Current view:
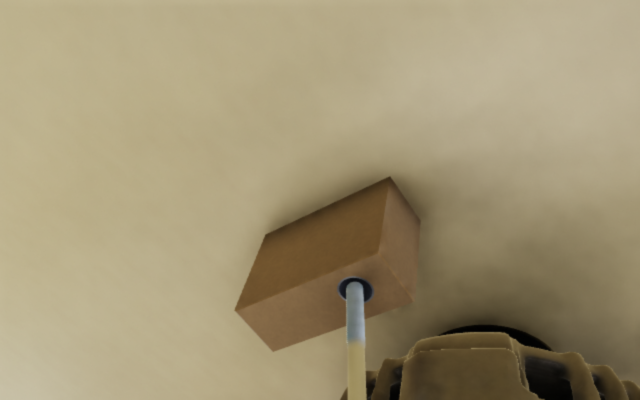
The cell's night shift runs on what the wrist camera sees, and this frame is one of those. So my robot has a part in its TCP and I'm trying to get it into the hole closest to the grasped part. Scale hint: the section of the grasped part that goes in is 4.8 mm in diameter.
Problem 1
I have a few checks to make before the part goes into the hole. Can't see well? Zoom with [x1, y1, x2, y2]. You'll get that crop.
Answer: [280, 230, 430, 380]
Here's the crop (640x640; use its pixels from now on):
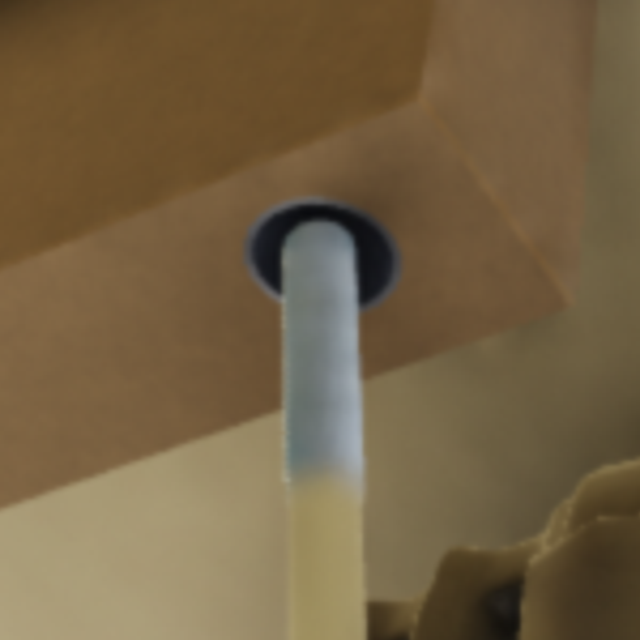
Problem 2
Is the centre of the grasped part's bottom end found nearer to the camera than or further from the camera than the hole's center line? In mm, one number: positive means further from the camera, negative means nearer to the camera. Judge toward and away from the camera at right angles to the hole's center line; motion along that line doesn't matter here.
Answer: -2.1
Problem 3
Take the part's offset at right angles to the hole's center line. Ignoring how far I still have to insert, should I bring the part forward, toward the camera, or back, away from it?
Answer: I should bring it back.
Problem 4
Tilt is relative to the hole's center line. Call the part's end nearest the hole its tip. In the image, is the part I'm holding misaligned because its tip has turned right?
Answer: No
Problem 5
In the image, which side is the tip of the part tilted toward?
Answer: Left
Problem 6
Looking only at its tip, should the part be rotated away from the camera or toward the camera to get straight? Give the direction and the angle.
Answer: Toward the camera, 6°
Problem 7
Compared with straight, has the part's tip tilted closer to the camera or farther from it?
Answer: Farther from the camera.
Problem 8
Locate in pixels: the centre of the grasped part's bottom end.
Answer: (319,242)
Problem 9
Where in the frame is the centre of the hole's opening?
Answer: (322,258)
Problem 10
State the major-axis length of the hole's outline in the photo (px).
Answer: 144
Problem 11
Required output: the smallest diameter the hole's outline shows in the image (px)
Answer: 105
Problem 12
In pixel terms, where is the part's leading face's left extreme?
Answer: (284,238)
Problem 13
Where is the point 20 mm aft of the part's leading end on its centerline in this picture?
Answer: (323,446)
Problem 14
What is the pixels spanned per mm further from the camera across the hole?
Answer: 10.8
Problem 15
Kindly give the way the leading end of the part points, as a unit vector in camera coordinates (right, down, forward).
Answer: [0.04, -0.49, 0.87]
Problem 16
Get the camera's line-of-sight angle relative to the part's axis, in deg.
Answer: 38
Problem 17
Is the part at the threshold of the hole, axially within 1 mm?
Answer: Yes
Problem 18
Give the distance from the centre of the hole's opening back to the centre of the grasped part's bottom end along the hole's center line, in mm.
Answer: 0.8
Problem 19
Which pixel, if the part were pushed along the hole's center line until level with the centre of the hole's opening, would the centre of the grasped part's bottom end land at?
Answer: (320,234)
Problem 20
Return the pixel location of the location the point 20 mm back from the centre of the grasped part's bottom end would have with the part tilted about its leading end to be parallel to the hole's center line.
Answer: (277,462)
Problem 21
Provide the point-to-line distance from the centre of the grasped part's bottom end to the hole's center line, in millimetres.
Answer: 2.1
